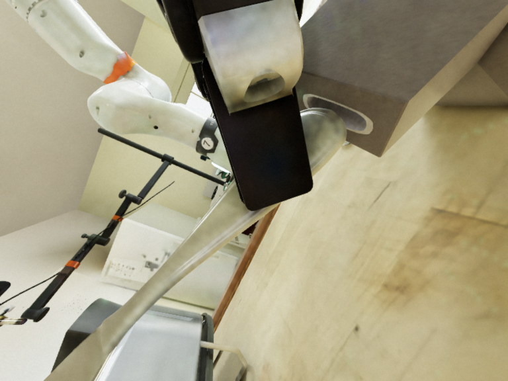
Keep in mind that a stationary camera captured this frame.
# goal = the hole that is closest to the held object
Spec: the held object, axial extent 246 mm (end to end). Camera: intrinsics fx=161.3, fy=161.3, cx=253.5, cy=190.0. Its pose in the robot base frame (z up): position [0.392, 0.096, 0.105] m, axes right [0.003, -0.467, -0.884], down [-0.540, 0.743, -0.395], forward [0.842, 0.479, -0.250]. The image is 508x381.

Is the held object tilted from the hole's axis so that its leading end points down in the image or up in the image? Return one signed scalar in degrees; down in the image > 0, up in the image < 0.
0
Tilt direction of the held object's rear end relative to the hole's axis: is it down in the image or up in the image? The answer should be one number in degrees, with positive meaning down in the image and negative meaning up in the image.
0
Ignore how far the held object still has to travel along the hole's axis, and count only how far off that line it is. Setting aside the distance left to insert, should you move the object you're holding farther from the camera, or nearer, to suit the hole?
Farther
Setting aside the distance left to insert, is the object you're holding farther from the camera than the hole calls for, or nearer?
Nearer
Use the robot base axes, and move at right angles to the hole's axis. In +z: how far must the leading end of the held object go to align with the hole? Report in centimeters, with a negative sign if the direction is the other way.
-0.23
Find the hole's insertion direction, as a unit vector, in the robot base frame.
[0.36, -0.87, -0.34]
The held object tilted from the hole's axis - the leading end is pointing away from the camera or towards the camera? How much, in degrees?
0 degrees
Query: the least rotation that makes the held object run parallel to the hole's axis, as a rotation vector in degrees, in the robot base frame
[0, 0, 0]
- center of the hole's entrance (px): (333, 112)
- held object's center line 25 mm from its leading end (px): (281, 163)
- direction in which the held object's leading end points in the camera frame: [0.70, -0.71, -0.03]
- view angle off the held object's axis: 58 degrees
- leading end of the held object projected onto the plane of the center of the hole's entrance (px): (342, 102)
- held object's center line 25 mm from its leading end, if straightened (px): (281, 163)
